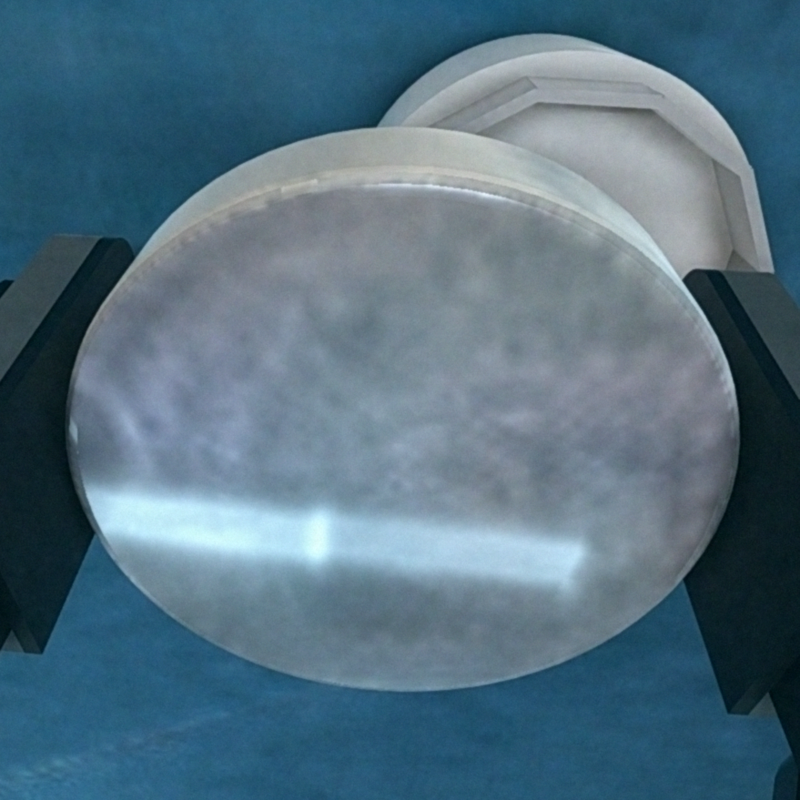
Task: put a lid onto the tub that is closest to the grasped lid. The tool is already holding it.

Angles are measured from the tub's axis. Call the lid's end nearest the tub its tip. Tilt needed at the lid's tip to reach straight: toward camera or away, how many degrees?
Away, 3°
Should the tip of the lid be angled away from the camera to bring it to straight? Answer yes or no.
yes
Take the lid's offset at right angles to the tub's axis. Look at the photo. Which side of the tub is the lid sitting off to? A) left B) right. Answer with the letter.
A
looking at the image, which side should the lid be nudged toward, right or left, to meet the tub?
right
